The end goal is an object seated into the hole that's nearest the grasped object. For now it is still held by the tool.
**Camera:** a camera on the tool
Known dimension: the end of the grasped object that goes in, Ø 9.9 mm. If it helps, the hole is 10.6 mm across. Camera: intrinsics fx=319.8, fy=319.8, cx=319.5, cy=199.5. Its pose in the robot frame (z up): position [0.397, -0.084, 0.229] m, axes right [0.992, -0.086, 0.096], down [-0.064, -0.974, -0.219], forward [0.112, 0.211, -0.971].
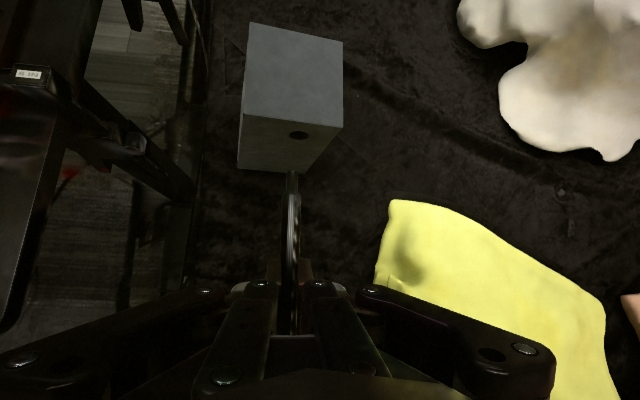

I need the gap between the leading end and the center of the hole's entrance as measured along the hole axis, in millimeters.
19.4
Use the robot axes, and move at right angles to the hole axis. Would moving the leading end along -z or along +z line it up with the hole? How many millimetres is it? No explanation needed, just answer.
2.9 mm +z
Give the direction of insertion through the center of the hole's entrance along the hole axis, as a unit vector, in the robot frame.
[0.10, 1.00, 0.00]
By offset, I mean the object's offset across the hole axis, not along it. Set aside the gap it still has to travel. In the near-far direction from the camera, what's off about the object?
It's too far from the camera.
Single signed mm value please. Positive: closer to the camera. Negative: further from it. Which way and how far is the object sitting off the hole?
-2.9
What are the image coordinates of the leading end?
(292, 172)
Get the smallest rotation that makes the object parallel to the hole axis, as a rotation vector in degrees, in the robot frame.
[-4, 0, 0]
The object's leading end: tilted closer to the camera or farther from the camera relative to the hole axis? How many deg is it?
4.2° closer
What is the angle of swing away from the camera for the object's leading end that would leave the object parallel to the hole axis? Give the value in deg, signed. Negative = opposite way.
4.2
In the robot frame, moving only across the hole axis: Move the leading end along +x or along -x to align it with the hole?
+x
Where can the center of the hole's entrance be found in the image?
(298, 135)
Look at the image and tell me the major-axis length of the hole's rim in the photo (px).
20
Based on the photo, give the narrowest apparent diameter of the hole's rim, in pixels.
8
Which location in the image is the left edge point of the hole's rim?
(288, 135)
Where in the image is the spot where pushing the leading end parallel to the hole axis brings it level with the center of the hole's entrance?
(293, 137)
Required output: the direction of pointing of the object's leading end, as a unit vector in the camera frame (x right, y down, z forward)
[0.02, -0.99, 0.15]
